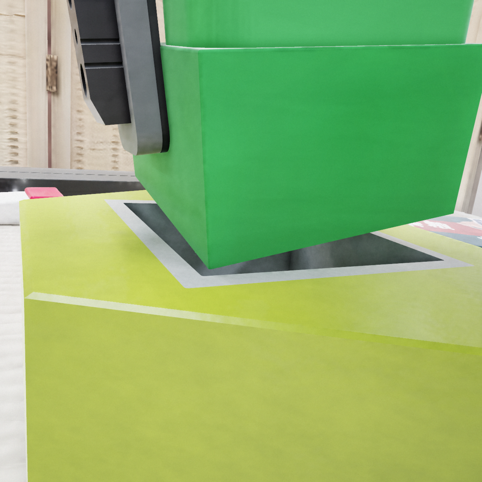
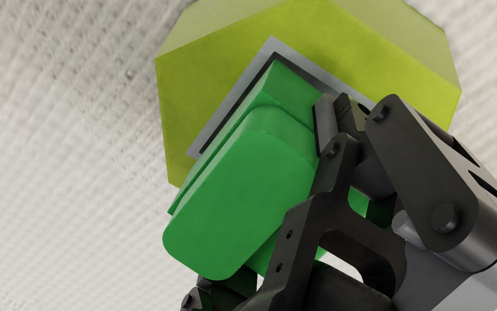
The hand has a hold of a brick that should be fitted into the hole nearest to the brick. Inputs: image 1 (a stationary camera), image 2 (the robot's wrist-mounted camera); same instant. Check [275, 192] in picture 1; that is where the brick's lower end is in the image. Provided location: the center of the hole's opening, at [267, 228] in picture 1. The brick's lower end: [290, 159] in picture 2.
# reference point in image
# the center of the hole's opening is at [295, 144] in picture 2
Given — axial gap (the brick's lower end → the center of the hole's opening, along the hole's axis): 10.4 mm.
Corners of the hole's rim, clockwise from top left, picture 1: [122, 202], [297, 206], [445, 260], [201, 276]
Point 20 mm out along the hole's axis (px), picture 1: [276, 155]
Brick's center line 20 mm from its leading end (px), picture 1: [278, 116]
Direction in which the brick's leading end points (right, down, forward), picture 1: [0.00, 0.90, 0.44]
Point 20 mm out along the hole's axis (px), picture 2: [290, 174]
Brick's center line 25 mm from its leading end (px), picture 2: [284, 189]
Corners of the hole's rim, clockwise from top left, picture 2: [274, 50], [404, 134], [311, 216], [198, 152]
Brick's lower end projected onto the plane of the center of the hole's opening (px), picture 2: [293, 144]
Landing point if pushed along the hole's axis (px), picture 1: [270, 229]

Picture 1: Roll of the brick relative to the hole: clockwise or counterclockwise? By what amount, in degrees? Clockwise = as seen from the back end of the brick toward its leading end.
Clockwise, 2°

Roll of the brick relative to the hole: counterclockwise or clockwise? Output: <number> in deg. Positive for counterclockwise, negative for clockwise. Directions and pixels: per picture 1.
-2

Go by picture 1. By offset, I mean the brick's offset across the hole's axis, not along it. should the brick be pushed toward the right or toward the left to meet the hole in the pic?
toward the left

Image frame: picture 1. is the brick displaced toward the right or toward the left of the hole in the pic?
toward the right

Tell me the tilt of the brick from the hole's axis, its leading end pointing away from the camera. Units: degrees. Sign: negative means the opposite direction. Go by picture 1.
12

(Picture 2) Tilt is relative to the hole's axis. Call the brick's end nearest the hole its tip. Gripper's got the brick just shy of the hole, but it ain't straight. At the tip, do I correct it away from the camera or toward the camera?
Toward

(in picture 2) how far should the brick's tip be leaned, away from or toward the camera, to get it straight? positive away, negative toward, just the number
-13°
